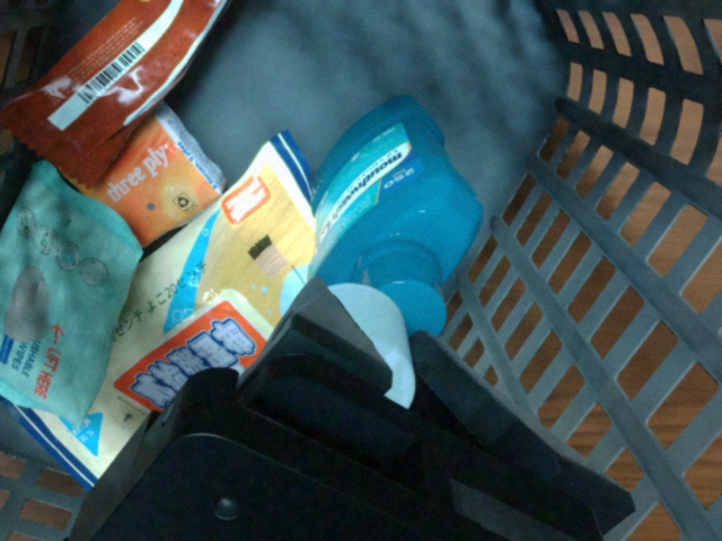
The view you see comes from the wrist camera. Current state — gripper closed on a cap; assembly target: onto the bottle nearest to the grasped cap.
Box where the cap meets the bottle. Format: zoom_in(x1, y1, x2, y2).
zoom_in(140, 160, 500, 520)
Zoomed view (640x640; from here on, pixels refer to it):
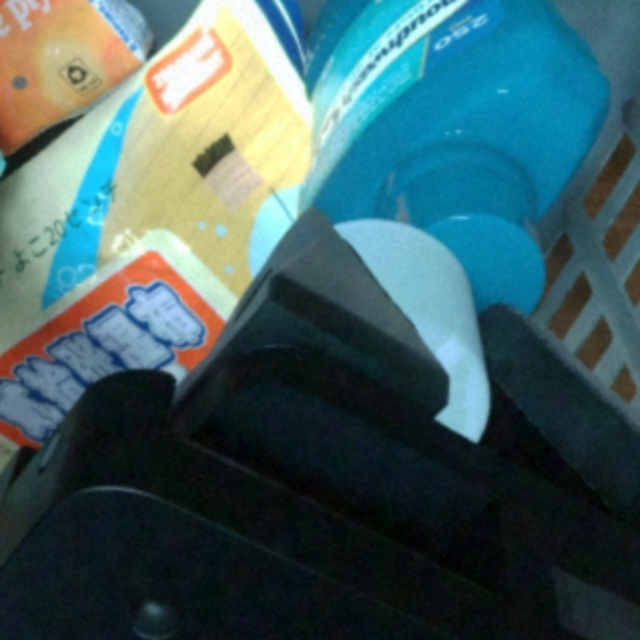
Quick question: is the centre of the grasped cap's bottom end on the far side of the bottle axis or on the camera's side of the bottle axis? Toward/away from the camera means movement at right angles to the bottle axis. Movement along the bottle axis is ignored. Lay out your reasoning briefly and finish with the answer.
Leading end at (369, 304), bottle at (470, 283)
Gap along the axis ≈ 10.6 mm
Pushed straight on, it lands at (367, 271)
Its miss has a component of 24.8 px towards the camera
Scale that way ≈ 5.11 px/mm
Offset = 24.8 / 5.11 = 4.9 mm
Answer: camera's side
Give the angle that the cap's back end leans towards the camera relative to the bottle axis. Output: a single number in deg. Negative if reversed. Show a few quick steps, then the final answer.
If it were straight, the cap would be seen about 32° from end-on
It's seen about 36° from end-on
Its back end leans 36 - 32 = 4° away from the camera, so its leading end points towards the camera
Answer: -4
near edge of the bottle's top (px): (464, 216)
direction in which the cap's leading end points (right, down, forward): [-0.04, -0.51, 0.86]
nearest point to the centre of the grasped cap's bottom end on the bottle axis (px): (477, 317)
